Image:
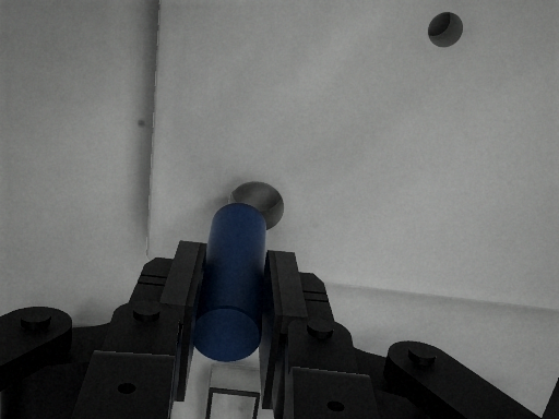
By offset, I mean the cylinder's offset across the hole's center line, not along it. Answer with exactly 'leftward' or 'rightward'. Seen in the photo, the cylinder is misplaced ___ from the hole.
leftward
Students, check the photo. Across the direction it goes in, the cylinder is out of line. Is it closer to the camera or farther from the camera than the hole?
Farther
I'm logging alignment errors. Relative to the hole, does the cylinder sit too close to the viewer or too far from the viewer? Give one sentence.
It sits too far from the viewer.
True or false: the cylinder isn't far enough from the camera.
False
